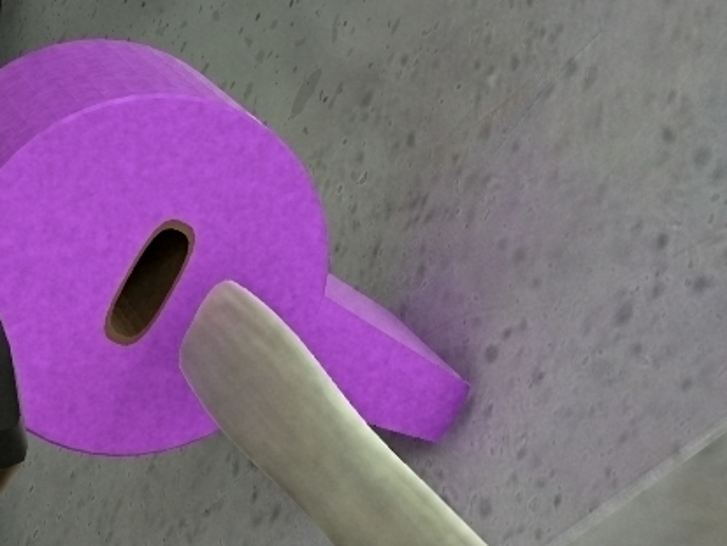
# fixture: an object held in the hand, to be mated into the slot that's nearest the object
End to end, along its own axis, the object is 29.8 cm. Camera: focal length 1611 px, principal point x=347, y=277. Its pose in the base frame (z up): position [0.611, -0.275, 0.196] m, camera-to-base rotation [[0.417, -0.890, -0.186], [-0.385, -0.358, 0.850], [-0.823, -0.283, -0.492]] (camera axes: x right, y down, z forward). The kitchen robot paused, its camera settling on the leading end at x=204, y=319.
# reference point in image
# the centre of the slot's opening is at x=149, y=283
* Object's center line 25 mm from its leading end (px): x=241, y=364
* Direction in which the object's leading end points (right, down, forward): [-0.33, -0.27, 0.91]
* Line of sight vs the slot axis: 27°
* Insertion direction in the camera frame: [-0.39, -0.36, 0.85]
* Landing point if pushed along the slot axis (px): x=173, y=281

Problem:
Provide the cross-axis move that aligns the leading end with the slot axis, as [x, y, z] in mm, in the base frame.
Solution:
[-1.6, 0.0, 4.3]

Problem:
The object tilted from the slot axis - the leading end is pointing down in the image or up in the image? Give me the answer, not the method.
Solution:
Down

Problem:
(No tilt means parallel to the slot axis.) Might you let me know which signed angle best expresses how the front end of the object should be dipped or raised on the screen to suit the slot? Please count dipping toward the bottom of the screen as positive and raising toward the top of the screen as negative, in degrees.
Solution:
-6°

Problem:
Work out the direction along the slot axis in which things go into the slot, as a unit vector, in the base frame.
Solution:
[0.00, 1.00, 0.00]

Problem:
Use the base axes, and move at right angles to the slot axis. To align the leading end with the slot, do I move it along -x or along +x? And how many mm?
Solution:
1.6 mm -x

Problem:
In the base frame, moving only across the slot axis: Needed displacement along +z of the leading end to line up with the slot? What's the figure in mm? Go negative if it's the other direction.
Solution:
4.3

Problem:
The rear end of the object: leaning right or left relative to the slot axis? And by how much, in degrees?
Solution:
3° left

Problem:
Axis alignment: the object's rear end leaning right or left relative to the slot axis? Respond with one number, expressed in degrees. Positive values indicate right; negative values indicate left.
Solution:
-3
